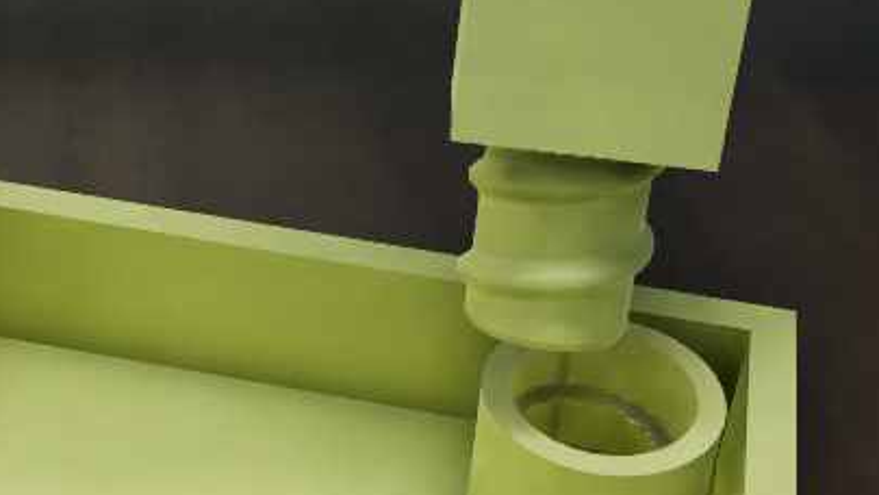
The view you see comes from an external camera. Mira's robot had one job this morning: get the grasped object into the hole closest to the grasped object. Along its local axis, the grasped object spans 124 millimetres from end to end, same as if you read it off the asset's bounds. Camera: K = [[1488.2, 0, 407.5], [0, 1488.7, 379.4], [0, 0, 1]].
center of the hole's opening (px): [603, 391]
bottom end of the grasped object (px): [545, 322]
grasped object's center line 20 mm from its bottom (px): [569, 168]
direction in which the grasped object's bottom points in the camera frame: [-0.11, 0.92, 0.39]
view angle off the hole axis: 51°
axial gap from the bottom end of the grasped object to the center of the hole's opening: 10.3 mm
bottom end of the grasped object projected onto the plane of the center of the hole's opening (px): [535, 384]
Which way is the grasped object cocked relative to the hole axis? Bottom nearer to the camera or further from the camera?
nearer
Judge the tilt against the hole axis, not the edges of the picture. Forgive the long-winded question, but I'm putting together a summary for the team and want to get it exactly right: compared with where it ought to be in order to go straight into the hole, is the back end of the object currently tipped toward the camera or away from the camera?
Away
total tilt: 17°
